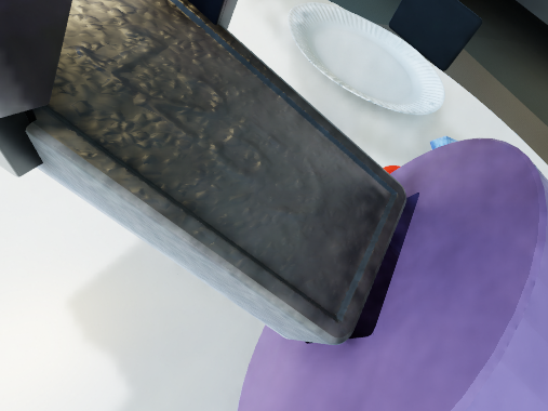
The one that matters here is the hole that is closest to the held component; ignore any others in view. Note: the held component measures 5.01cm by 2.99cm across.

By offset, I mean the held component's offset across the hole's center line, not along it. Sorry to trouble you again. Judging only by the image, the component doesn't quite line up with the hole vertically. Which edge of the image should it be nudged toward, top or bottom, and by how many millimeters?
Top, 3 mm
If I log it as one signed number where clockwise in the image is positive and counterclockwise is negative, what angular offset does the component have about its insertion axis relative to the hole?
8°
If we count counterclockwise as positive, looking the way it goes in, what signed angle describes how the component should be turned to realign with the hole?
8°
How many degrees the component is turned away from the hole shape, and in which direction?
8° clockwise
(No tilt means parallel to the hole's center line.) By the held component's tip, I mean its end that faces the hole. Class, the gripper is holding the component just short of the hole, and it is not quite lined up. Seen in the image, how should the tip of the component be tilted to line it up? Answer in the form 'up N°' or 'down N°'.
down 4°
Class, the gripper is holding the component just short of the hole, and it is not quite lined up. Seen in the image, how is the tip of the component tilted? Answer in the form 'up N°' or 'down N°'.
up 4°
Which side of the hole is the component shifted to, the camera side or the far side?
The camera side, 2 mm.
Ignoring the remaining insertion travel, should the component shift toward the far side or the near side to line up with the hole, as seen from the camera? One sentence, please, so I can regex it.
It should shift toward the far side.
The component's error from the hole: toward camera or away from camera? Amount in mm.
Toward camera, 2 mm.
